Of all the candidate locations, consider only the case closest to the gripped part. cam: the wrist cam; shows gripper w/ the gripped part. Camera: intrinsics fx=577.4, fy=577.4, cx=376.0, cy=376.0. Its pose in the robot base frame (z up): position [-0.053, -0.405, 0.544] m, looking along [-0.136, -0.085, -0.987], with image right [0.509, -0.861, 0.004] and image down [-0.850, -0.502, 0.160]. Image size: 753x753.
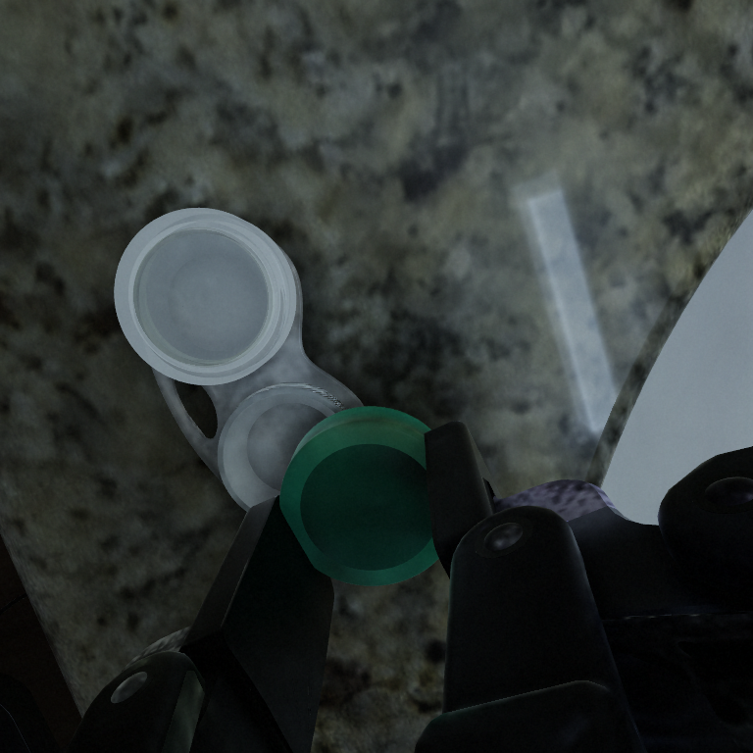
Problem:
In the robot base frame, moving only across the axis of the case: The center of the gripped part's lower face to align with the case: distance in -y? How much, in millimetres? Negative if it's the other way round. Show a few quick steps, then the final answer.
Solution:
Move right ≈ -16.1 mm, along [0.30, -0.96, 0.00]
Move away from the camera ≈ -0.7 mm, along [-0.96, -0.30, 0.00]
y: -16.1 × -0.96 + -0.7 × -0.3 = 15.7 mm
=> -15.7
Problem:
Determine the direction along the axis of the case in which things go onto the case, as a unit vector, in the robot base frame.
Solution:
[0.00, 0.00, -1.00]
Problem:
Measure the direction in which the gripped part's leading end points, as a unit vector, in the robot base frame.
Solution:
[0.10, 0.03, -0.99]
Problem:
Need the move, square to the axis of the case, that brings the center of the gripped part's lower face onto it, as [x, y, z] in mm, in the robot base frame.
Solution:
[-4.1, 15.5, 0.0]
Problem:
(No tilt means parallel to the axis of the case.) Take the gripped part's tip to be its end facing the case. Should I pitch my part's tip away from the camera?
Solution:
Yes.
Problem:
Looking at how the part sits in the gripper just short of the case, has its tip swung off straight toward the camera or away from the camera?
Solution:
Its tip has swung 6° toward the camera.
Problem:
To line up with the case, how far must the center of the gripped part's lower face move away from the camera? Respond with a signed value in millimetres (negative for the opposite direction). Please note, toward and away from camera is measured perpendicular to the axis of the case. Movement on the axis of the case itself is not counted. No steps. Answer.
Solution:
-0.7
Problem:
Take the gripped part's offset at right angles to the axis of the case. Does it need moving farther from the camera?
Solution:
No.
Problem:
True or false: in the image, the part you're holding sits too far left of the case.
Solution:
False
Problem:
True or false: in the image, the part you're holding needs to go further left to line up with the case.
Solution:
True
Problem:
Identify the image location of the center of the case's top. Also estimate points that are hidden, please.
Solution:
(288, 458)
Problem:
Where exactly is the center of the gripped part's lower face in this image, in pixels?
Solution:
(371, 485)
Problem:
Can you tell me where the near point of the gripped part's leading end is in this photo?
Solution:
(391, 407)
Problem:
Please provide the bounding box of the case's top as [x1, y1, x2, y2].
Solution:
[216, 388, 360, 526]
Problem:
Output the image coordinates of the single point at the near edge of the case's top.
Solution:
(303, 389)
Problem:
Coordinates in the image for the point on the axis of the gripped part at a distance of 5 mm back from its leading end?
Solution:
(370, 497)
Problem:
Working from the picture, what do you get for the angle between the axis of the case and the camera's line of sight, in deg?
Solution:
19°
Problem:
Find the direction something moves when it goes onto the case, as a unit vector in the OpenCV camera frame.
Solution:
[0.00, -0.16, 0.99]
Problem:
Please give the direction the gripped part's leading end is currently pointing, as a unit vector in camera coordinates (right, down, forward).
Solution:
[0.03, -0.26, 0.97]
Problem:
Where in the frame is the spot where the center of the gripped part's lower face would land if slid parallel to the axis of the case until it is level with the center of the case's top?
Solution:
(371, 480)
